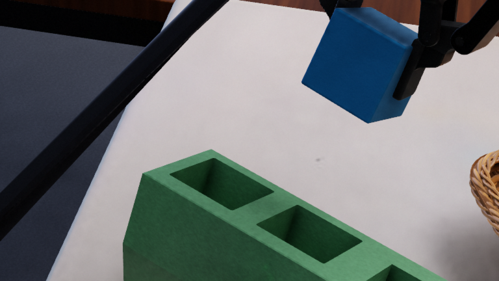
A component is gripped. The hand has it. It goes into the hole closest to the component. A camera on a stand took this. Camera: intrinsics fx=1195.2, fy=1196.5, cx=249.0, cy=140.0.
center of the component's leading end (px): (351, 100)
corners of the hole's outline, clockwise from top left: (255, 224), (297, 204), (363, 241), (323, 264)
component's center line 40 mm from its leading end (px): (380, 40)
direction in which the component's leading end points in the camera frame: [-0.39, 0.86, 0.33]
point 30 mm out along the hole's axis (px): (325, 190)
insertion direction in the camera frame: [-0.28, 0.88, 0.38]
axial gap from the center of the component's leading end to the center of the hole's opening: 84.1 mm
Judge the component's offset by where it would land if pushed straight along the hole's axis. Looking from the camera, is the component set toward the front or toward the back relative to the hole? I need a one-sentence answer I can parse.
It is set toward the back.
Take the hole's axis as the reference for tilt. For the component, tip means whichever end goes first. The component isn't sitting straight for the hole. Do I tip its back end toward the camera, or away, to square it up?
Toward
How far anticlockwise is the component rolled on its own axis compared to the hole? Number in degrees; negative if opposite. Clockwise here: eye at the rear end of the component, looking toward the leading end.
0.5
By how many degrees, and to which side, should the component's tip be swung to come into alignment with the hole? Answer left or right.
6.3 degrees, right
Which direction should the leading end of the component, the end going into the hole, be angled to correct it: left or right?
right
